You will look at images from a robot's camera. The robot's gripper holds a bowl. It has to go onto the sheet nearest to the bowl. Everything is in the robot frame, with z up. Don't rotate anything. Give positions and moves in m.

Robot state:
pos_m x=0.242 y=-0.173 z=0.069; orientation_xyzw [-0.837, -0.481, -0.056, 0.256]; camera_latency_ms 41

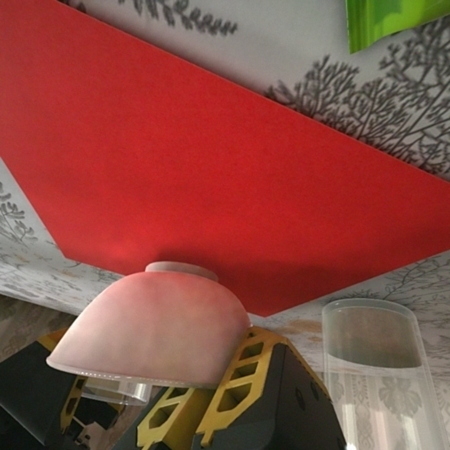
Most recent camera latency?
41 ms
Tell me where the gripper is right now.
x=0.242 y=-0.173 z=0.069
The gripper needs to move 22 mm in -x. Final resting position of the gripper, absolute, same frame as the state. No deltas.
x=0.220 y=-0.173 z=0.069
